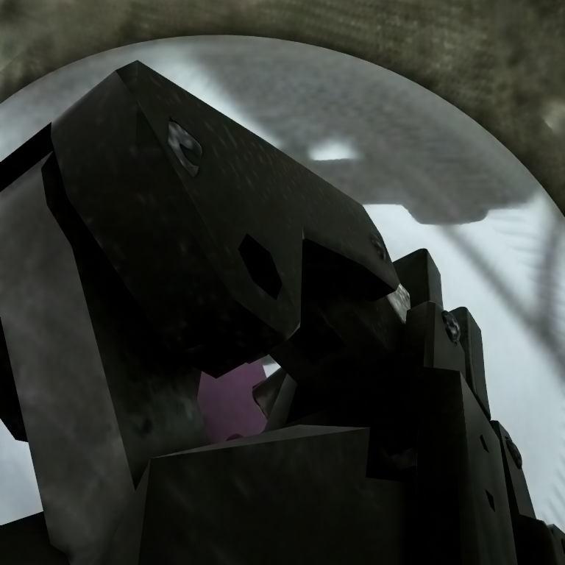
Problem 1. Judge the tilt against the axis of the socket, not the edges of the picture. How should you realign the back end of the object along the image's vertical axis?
Tilt it down
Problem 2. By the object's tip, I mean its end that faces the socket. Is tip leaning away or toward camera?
toward
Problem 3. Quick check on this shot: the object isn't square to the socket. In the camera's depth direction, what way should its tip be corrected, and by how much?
Away from the camera, 15°
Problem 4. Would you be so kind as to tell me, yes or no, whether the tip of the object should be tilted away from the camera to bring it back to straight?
Yes
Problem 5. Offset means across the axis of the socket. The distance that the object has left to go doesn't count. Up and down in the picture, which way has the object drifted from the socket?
Up
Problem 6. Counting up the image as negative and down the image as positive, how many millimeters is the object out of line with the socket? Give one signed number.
-7.8 mm
